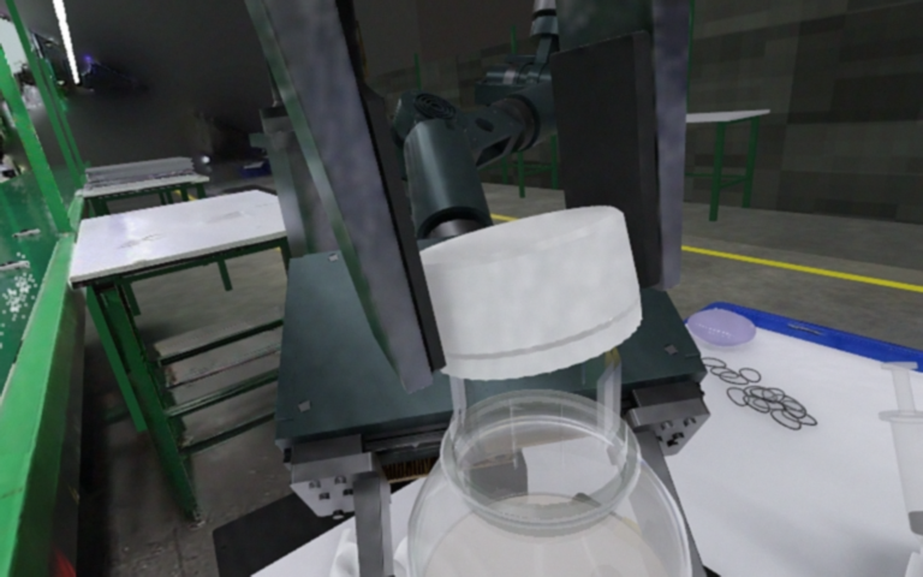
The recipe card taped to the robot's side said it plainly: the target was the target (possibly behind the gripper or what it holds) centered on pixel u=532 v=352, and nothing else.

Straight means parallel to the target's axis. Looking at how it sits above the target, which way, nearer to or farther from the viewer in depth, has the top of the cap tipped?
Away from the viewer
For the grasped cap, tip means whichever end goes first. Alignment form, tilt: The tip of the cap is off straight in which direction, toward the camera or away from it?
The tip is off straight by 7° toward the camera.
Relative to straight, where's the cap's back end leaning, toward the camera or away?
It's leaning away from the camera.
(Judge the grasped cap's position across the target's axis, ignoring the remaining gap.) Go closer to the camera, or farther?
Farther.
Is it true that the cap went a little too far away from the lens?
No
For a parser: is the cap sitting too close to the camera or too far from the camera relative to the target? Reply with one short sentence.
It is too close to the camera.
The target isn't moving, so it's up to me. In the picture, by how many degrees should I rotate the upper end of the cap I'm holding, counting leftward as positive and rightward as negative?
-10°
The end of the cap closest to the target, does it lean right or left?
It leans right.
